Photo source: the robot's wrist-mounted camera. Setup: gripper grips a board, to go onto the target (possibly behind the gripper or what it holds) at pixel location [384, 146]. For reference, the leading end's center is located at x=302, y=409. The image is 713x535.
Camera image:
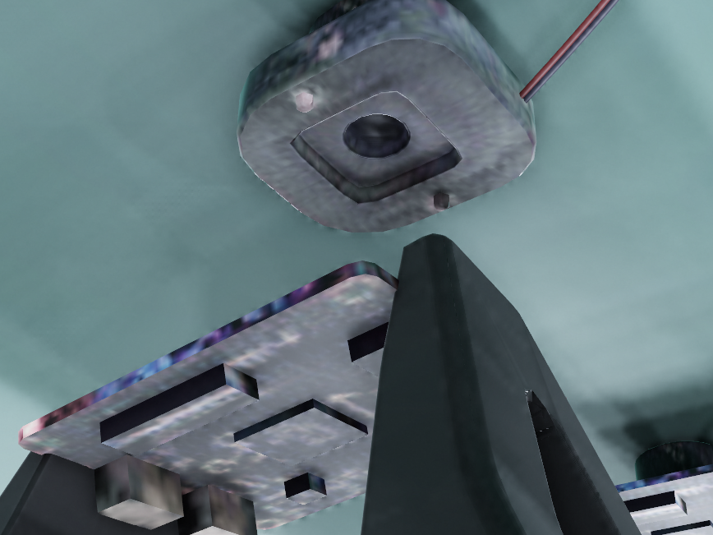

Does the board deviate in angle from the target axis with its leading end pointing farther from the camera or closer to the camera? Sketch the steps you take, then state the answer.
Leading end at x=302, y=409
10 mm back along its center line: x=318, y=509
If it were straight, that would be at x=297, y=508
The difference has a component of 2.6 px farther from the camera
At about 4.6 px/mm, that's 2.6 / 4.6 = 0.6 mm
Its back end leans asin(0.6 / 10) = 3° that way, so its leading end points closer to the camera
Final answer: Closer
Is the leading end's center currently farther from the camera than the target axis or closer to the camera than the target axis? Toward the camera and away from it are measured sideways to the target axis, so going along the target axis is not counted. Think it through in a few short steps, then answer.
Leading end at x=302, y=409, target at x=384, y=146
Gap along the axis ≈ 23.5 mm
Pushed straight on, it lands at x=310, y=212
Its miss has a component of 66.1 px farther from the camera
Scale that way ≈ 6.4 px/mm
Offset = 66.1 / 6.4 = 10.3 mm
Final answer: Farther
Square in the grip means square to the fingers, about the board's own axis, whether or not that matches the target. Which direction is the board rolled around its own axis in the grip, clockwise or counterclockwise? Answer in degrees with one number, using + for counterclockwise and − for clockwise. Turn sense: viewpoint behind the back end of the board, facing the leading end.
1
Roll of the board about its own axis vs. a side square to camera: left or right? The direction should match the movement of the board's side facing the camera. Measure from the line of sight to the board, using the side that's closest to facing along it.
Left
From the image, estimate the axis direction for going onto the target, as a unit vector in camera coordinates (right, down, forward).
[0.06, -0.84, 0.54]
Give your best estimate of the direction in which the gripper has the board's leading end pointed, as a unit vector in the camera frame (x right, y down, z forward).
[-0.12, -0.86, 0.50]
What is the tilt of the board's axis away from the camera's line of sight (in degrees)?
65
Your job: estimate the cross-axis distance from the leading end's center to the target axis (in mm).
12.7
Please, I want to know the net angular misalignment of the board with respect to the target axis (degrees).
11
